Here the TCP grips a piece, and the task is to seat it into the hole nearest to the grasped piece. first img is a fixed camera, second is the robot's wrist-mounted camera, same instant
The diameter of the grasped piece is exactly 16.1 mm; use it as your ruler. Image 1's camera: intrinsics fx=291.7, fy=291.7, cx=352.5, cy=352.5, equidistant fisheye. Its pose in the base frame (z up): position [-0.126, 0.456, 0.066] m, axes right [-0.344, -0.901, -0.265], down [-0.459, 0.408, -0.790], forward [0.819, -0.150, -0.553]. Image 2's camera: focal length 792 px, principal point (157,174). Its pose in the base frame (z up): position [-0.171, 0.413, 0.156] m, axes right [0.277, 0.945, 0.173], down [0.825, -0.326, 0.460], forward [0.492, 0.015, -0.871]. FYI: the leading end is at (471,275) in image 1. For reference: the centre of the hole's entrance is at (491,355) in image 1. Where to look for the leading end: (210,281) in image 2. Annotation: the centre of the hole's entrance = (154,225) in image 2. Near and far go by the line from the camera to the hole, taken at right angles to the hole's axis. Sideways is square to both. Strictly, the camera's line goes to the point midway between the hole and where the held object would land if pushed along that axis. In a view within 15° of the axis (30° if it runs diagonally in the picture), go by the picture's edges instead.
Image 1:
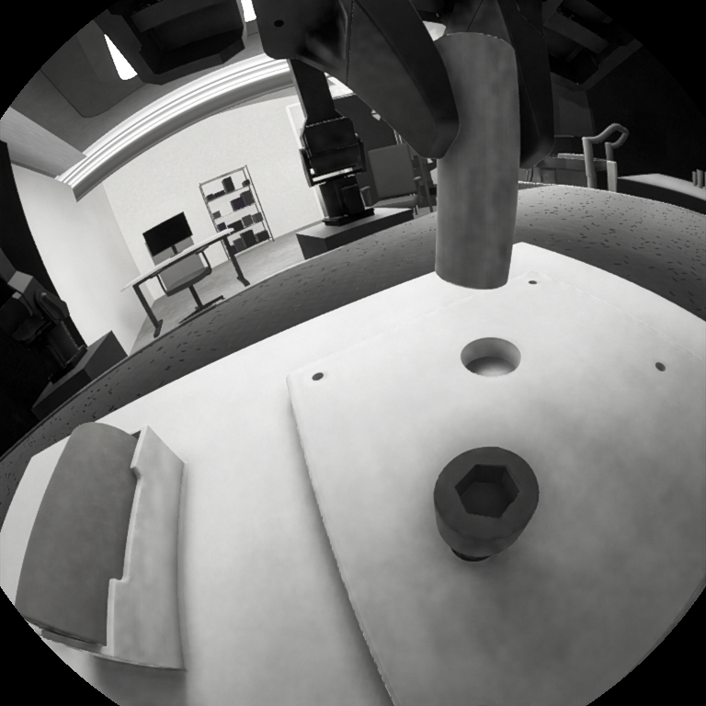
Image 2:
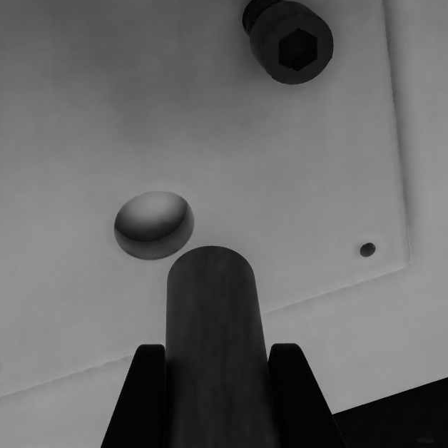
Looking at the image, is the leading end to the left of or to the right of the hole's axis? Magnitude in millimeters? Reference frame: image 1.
4.2 mm left
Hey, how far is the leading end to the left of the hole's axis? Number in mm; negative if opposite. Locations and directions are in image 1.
4.2
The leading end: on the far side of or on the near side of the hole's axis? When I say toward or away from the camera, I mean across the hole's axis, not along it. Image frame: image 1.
Near side
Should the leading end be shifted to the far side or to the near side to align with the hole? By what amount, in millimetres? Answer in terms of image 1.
5.3 mm to the far side
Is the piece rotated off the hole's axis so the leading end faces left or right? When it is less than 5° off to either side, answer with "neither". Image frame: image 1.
Left
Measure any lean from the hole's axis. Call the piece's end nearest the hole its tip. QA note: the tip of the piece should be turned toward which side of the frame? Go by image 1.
Right
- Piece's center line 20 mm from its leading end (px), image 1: (477,182)
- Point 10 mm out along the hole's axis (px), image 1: (491,324)
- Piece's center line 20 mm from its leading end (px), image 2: (215,352)
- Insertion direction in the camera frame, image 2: [-0.17, -0.46, 0.87]
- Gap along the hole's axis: 25.8 mm
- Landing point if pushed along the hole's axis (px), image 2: (182,211)
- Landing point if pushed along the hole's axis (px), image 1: (475,367)
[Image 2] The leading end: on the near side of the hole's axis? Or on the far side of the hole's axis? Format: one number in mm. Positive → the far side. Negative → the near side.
-1.1
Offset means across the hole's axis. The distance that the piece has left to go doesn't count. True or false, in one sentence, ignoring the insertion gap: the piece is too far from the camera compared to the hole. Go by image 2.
False, it is not too far from the camera.
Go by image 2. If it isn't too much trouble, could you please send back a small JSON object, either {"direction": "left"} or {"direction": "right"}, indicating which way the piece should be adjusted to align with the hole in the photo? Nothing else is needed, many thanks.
{"direction": "left"}
